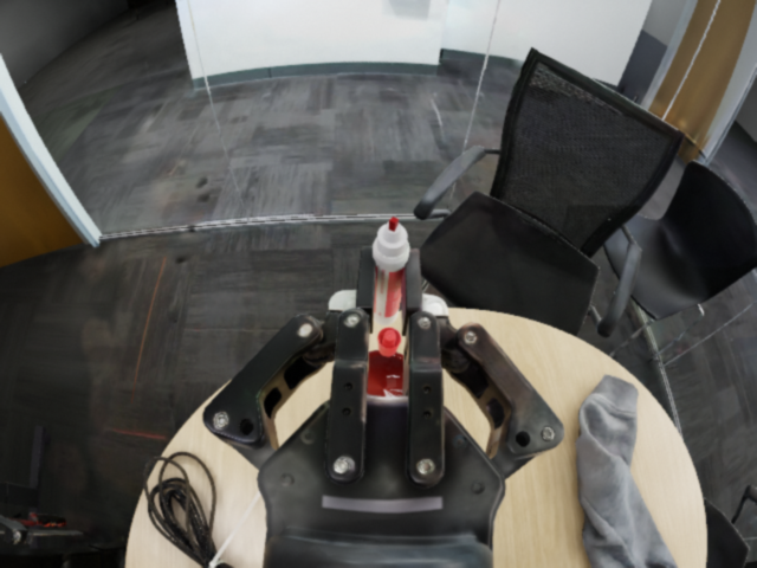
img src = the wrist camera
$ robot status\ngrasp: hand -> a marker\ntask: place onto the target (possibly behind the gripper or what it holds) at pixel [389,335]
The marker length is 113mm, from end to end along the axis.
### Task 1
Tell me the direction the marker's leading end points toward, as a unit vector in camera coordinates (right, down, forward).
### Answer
[-0.02, 0.41, 0.91]
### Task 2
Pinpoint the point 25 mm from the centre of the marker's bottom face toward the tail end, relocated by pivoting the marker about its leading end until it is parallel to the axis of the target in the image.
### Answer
(386, 294)
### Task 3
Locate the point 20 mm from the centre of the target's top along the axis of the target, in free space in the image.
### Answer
(391, 323)
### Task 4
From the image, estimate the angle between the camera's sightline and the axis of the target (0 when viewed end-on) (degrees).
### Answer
25 deg
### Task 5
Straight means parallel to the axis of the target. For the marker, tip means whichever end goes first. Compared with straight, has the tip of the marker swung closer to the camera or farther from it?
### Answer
farther
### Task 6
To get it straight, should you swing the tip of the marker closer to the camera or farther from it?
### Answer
closer
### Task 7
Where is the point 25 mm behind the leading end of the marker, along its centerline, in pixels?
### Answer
(385, 299)
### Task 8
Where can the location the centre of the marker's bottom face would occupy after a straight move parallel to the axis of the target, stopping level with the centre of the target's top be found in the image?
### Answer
(381, 335)
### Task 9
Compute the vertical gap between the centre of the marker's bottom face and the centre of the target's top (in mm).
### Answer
36.0 mm
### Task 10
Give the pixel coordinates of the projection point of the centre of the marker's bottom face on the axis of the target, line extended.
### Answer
(393, 313)
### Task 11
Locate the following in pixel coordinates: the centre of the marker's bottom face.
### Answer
(384, 313)
